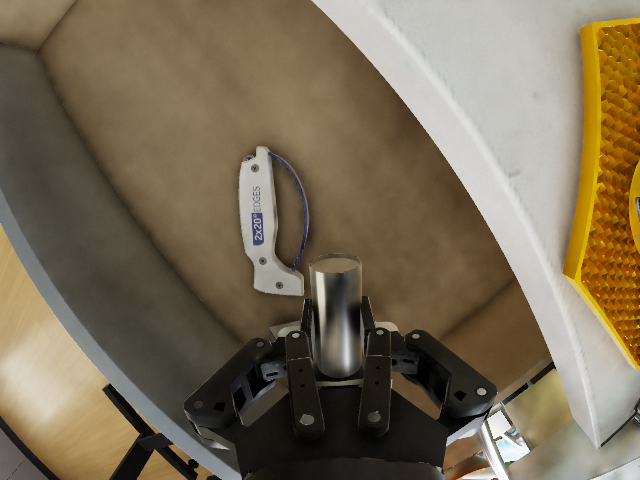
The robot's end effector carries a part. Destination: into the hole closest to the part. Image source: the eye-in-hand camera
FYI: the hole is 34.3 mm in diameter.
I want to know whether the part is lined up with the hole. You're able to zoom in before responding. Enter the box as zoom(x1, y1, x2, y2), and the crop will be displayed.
zoom(210, 220, 440, 450)
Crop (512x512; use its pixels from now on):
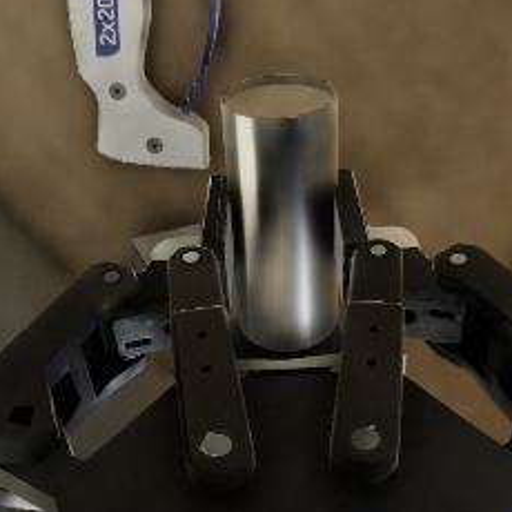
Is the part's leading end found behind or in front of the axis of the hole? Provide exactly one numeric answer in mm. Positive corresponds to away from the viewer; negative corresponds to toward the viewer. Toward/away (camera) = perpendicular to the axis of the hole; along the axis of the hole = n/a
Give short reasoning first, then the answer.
Leading end at (288, 318), hole at (280, 338)
Gap along the axis ≈ 6.4 mm
Pushed straight in, it lands at (288, 334)
Its miss has a component of 3.3 px away from the viewer
Scale that way ≈ 1.81 px/mm
Offset = 3.3 / 1.81 = 1.8 mm
Answer: 1.8
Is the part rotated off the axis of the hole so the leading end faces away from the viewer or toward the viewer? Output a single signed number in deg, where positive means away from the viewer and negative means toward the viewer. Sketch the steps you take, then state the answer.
If it were straight, the part would be seen about 55° from end-on
It's seen about 49° from end-on
Its back end leans 55 - 49 = 6° toward the viewer, so its leading end points away from the viewer
Answer: 6
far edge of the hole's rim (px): (279, 308)
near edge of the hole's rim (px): (281, 371)
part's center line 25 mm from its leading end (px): (285, 256)
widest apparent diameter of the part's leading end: 98 px
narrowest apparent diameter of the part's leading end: 62 px
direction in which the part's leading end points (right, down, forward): [0.06, 0.95, 0.31]
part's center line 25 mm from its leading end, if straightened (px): (285, 252)
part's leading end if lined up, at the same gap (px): (280, 322)
